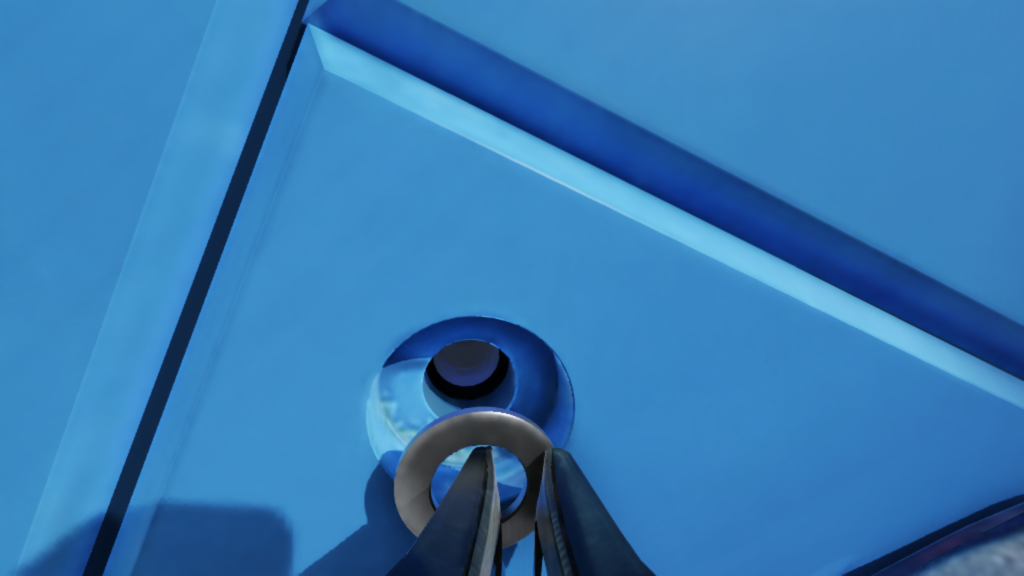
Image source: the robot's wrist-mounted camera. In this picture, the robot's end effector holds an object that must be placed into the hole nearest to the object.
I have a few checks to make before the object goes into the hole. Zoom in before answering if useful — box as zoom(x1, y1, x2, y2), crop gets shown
zoom(300, 96, 780, 576)
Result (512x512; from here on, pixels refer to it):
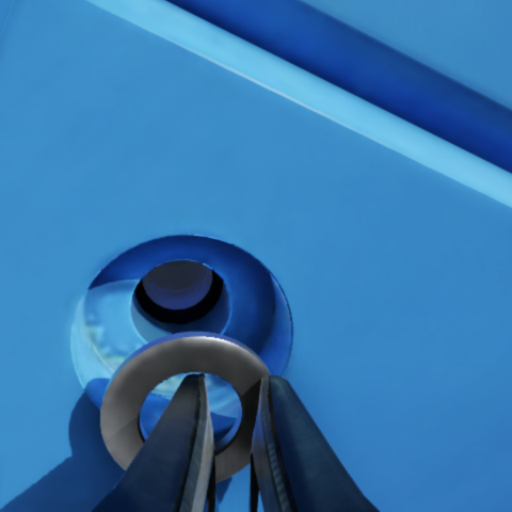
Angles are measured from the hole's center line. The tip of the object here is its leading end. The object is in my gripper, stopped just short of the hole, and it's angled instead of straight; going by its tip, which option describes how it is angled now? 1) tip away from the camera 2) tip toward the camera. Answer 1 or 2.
2
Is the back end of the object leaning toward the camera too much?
No
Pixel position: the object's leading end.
(190, 408)
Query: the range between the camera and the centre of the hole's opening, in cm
10.6 cm
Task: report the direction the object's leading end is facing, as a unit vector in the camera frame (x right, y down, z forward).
[-0.15, -0.29, 0.95]
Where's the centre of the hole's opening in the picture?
(185, 340)
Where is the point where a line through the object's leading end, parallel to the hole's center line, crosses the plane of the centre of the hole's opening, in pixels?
(187, 383)
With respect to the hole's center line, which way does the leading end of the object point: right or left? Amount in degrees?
Left, 1 degree
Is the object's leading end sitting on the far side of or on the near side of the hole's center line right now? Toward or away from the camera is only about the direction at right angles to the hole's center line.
Far side
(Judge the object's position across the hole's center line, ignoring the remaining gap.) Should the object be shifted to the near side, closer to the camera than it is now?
Yes
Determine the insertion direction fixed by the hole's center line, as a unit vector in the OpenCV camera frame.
[-0.12, -0.22, 0.97]
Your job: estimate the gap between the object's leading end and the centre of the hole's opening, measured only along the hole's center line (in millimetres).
8.1 mm
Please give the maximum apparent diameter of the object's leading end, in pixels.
176 px
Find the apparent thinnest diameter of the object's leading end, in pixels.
147 px
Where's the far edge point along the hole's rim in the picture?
(194, 438)
